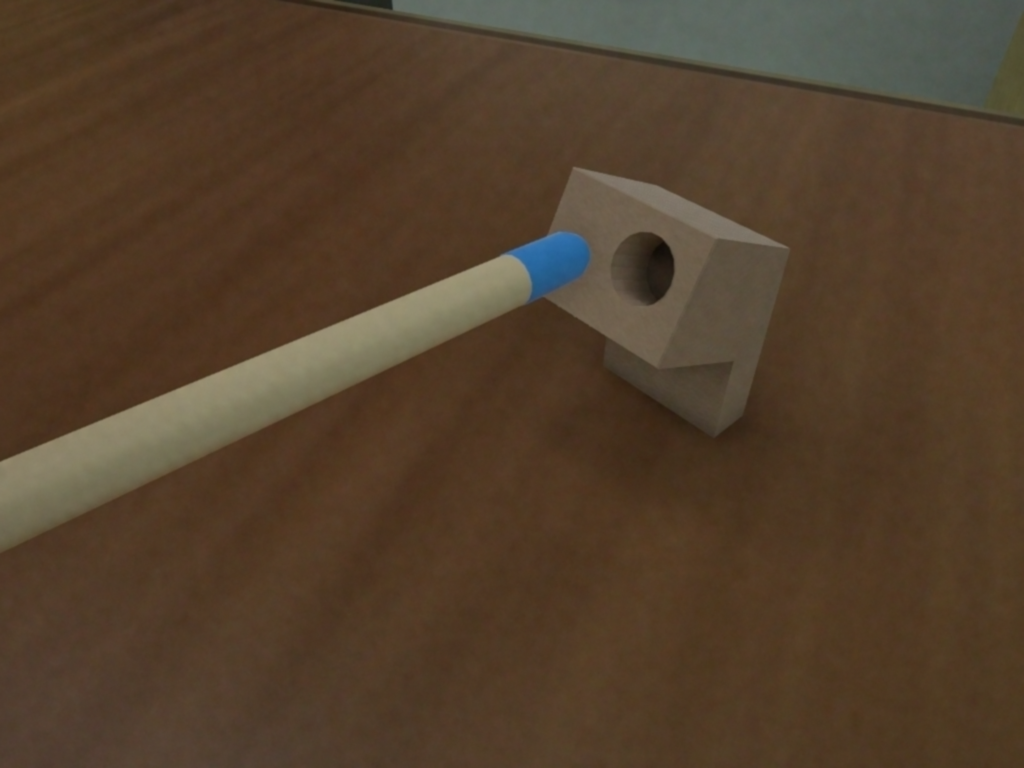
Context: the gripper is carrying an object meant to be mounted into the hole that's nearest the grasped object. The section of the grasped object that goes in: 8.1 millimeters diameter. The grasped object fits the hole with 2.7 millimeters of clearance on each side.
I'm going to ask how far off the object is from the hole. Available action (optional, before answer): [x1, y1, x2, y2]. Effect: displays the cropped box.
[470, 60, 840, 430]
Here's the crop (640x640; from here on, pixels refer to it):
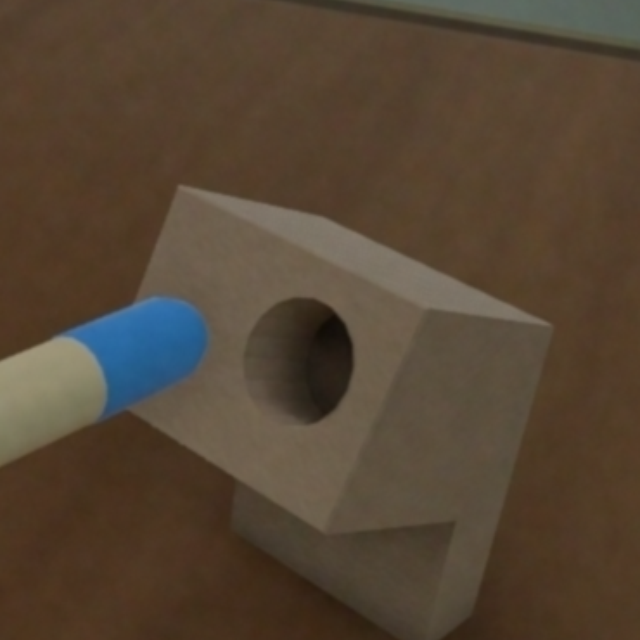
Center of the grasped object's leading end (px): (182, 332)
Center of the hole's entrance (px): (296, 362)
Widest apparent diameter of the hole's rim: 131 px
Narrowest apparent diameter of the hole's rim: 109 px
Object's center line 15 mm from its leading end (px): (68, 383)
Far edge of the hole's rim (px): (242, 357)
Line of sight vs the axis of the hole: 32 degrees
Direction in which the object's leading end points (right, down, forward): [0.69, -0.38, 0.62]
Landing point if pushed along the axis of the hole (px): (315, 344)
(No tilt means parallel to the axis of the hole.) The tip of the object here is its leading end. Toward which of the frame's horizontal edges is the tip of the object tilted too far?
Toward the top edge
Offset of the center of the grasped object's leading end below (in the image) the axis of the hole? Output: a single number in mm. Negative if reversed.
-2.0
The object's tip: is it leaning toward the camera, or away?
toward
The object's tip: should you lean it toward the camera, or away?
away
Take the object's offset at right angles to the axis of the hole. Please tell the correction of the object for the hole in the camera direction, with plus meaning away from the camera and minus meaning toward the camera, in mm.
+2.0 mm
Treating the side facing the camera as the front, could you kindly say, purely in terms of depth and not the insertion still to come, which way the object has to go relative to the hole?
Toward the back
